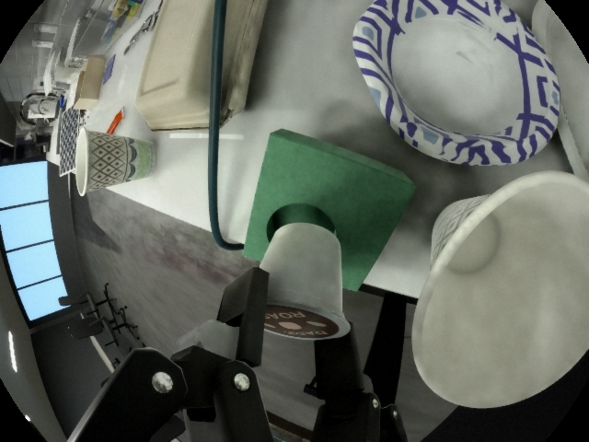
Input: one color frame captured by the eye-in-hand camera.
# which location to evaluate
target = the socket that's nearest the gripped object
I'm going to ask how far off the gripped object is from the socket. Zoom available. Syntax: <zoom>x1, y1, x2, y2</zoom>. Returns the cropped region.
<zoom>200, 150, 410, 360</zoom>
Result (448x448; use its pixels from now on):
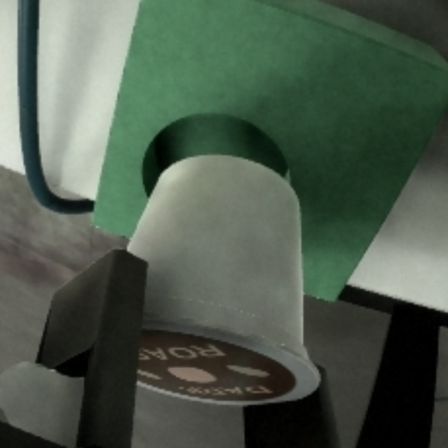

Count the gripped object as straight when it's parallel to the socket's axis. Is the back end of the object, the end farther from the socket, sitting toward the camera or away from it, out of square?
Away from it

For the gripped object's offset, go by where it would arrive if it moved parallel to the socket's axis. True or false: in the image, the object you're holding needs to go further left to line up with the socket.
True

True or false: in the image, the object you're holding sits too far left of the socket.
False

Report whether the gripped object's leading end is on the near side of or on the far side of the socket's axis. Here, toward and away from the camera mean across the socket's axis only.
near side

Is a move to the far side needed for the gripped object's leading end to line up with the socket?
yes

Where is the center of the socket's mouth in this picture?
(214, 182)

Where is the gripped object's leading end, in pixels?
(227, 204)

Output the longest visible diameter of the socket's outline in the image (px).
149 px

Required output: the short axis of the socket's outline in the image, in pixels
126 px

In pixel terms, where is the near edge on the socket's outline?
(228, 114)

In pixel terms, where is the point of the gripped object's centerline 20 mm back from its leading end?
(213, 272)

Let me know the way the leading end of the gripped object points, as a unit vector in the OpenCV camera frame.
[0.18, -0.71, 0.68]

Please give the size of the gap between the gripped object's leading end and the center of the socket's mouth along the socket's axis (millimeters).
15.5 mm

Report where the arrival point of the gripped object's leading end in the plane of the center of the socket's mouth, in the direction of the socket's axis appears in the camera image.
(232, 173)
